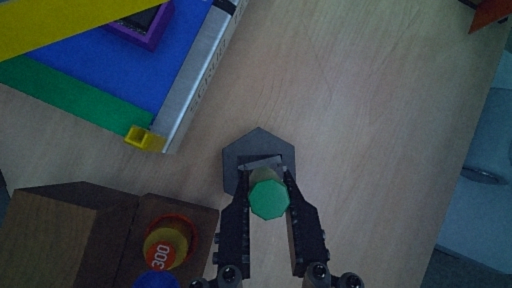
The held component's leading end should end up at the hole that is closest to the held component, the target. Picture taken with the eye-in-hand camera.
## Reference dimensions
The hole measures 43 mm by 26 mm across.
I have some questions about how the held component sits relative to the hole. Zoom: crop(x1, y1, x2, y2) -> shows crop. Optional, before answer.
crop(200, 110, 350, 260)
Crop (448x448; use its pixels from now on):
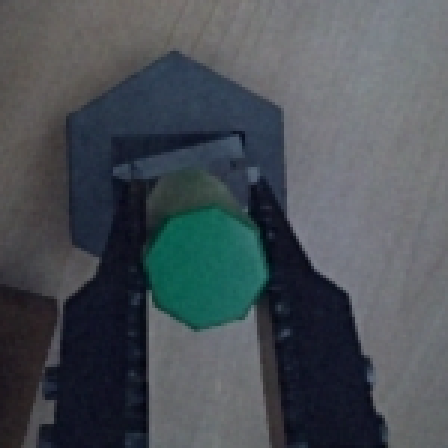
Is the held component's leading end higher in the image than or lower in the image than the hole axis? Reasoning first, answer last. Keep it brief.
Leading end at (184, 187), hole at (180, 174)
Gap along the axis ≈ 4.9 mm
Pushed straight in, it lands at (181, 186)
Its miss has a component of 11.6 px toward the bottom of the picture
Scale that way ≈ 3.17 px/mm
Offset = 11.6 / 3.17 = 3.7 mm
=> Lower
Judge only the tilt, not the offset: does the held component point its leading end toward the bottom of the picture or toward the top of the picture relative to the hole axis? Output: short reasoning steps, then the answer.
Leading end at (184, 187)
50 mm back along its center line: (191, 210)
If it were straight, that would be at (217, 199)
The difference has a component of 10.8 px toward the bottom of the picture
At about 4.05 px/mm, that's 10.8 / 4.05 = 2.7 mm
Its back end leans asin(2.7 / 50) = 3° that way, so its leading end points toward the top of the picture
=> Up
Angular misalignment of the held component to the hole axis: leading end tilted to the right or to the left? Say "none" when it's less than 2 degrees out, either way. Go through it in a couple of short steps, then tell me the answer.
Leading end at (184, 187)
50 mm back along its center line: (191, 210)
If it were straight, that would be at (217, 199)
The difference has a component of 25.7 px to the left
At about 3.96 px/mm, that's 25.7 / 3.96 = 6.5 mm
Its back end leans asin(6.5 / 50) = 7° that way, so its leading end points to the right
=> Right
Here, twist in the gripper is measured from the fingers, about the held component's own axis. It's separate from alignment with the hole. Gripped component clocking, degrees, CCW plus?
+13°
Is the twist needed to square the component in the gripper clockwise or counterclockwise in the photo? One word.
clockwise
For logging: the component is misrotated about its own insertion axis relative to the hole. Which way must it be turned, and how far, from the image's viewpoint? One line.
clockwise 12 degrees
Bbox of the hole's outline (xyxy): [110, 131, 247, 219]
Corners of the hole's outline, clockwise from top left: (110, 136), (244, 131), (247, 212), (113, 219)
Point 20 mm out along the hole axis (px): (191, 178)
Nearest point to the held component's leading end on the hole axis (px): (182, 175)
